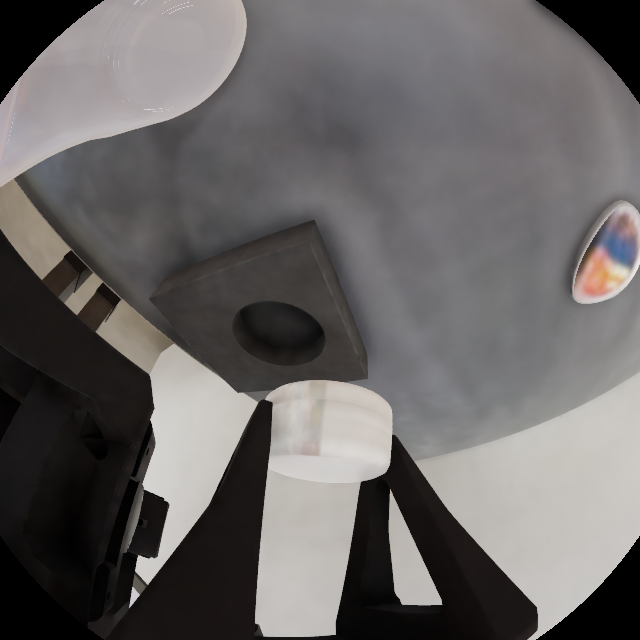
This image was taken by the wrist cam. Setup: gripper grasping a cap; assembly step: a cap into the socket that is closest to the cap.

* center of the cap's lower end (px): [327, 412]
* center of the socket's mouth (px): [277, 337]
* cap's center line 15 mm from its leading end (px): [323, 454]
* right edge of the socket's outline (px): [325, 345]
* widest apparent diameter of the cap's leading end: 127 px
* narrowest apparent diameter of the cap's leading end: 56 px
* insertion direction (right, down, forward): [0.09, -0.70, 0.71]
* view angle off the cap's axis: 64°
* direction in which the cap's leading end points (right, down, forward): [0.10, -0.70, 0.71]
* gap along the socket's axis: 38 mm
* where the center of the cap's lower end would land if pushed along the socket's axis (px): [334, 328]
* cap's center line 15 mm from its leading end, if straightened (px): [324, 455]

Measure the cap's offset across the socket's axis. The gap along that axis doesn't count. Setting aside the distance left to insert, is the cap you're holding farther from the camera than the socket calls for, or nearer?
Nearer

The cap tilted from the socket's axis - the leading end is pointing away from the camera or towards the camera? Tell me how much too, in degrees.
0°

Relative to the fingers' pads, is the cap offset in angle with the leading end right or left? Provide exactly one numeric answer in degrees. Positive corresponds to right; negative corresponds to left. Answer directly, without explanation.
0
